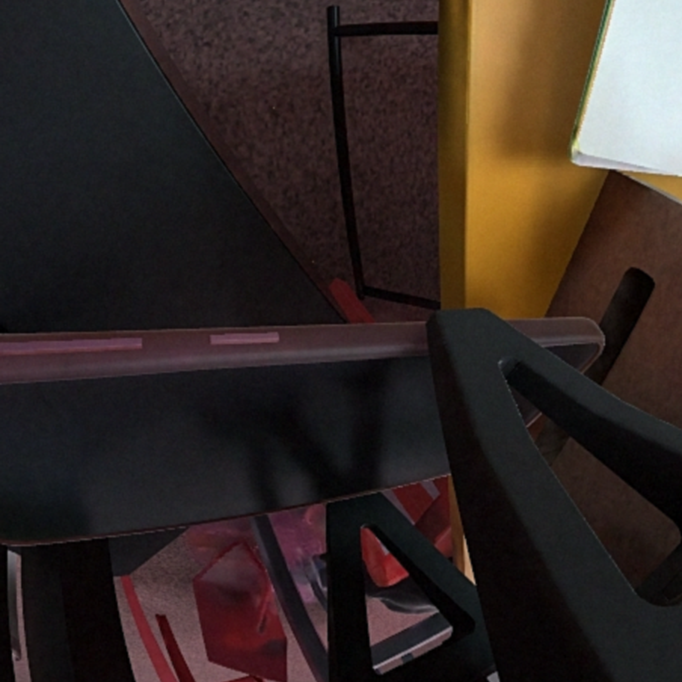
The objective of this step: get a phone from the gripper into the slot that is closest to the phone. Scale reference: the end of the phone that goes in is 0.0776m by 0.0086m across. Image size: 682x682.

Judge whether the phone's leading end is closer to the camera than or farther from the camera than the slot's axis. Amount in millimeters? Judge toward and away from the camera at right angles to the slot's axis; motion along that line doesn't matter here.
Farther, 9.7 mm
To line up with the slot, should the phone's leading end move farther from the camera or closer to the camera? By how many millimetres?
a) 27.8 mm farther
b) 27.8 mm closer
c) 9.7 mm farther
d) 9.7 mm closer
d
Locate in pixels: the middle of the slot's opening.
(587, 377)
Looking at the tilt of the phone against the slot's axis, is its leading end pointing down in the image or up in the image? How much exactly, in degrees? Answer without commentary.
0°
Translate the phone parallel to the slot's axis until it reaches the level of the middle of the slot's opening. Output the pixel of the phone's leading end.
(568, 394)
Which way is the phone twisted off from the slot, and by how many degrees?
Clockwise, 15°
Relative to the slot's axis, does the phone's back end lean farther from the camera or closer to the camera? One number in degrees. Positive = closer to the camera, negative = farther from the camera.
0
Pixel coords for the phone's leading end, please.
(538, 402)
